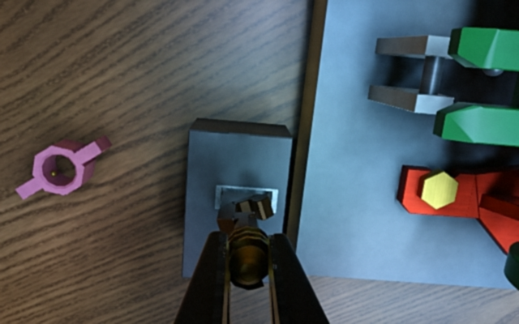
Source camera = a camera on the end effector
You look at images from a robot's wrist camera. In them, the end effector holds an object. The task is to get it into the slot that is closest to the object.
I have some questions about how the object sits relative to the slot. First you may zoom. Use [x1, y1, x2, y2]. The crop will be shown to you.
[150, 120, 340, 310]
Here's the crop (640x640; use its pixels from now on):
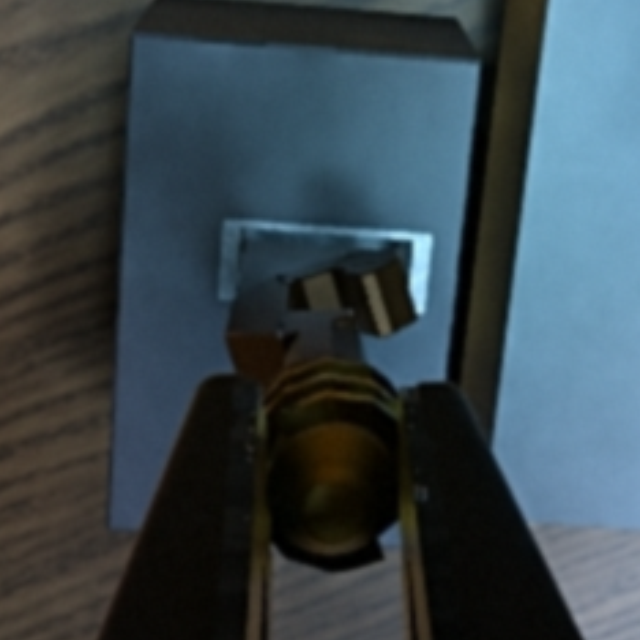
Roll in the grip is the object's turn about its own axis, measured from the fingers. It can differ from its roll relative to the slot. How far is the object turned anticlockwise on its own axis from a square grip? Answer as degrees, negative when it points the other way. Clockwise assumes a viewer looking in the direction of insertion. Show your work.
Across its leading end, its midline runs from (271, 309) to (377, 277)
Square in the fingers, that would run from (268, 295) to (379, 290)
So it's rolled about 15° anticlockwise
=> 15
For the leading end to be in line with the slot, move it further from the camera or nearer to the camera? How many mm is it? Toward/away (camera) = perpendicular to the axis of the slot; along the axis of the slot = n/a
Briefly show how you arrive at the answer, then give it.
Leading end at (324, 293), slot at (324, 267)
Gap along the axis ≈ 1.4 mm
Pushed straight in, it lands at (324, 289)
Its miss has a component of 22.0 px further from the camera
Scale that way ≈ 7.4 px/mm
Offset = 22.0 / 7.4 = 3.0 mm
=> 3.0 mm nearer
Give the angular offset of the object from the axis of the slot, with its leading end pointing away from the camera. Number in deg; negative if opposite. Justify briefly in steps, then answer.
Leading end at (324, 293)
50 mm back along its center line: (328, 411)
If it were straight, that would be at (326, 483)
The difference has a component of 69.5 px nearer to the camera
At about 9.93 px/mm, that's 69.5 / 9.93 = 7.0 mm
Its tail end leans asin(7.0 / 50) = 8° that way, so its leading end points further from the camera
=> 8
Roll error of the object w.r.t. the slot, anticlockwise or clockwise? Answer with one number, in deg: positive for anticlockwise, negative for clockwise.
22
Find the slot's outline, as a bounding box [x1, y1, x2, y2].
[235, 227, 414, 306]
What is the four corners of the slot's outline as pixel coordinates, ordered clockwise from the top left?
(240, 227), (414, 240), (407, 306), (235, 294)
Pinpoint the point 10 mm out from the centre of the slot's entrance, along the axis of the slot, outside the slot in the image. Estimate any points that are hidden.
(325, 294)
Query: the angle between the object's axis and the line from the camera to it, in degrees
12
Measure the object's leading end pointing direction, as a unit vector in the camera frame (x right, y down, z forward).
[-0.04, -0.11, 0.99]
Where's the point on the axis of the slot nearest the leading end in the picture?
(324, 270)
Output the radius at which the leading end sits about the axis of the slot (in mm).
3.0
